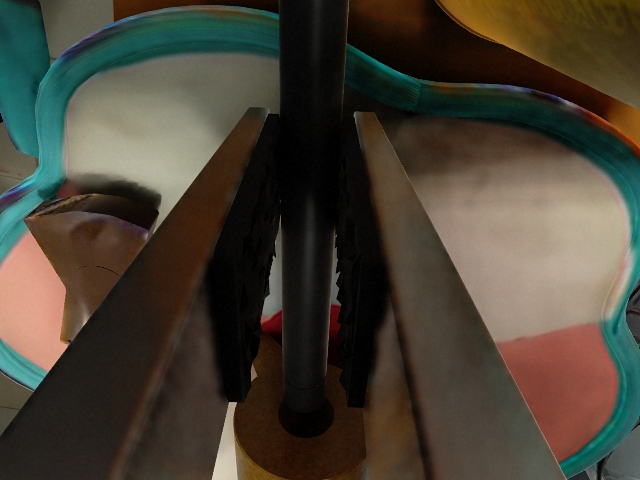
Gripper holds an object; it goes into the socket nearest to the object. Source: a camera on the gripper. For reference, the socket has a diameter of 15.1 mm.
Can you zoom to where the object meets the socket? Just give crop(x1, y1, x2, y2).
crop(220, 260, 440, 480)
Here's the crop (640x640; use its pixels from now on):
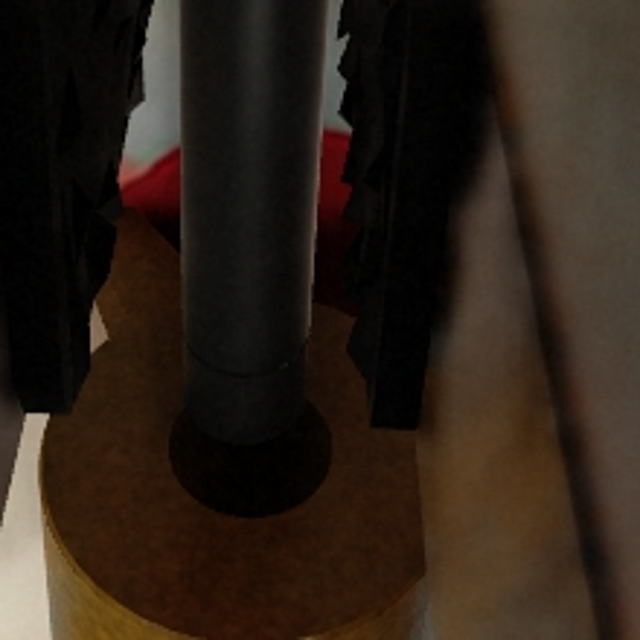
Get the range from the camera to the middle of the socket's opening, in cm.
13.1 cm
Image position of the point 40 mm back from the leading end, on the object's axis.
(252, 61)
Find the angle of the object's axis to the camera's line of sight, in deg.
39 deg
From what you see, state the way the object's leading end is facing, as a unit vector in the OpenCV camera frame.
[-0.04, 0.84, 0.54]
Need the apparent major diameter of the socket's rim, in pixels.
163 px
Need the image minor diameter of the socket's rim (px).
137 px
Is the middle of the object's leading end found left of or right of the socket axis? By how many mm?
Left, 0.8 mm
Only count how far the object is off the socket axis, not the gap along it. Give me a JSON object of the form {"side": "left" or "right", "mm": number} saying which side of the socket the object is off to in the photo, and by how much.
{"side": "left", "mm": 0.8}
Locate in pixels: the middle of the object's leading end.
(244, 396)
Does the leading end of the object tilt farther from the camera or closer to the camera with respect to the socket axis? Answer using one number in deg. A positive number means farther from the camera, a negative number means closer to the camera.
1
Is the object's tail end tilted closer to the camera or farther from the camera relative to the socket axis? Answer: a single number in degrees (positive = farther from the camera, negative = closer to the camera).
-1
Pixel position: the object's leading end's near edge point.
(241, 449)
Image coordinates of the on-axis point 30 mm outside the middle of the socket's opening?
(262, 200)
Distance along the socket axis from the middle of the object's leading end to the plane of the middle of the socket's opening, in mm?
1.1 mm
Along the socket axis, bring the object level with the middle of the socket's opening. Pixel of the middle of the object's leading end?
(243, 404)
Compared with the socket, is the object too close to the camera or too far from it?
Too far
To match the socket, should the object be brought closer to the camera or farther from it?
Closer
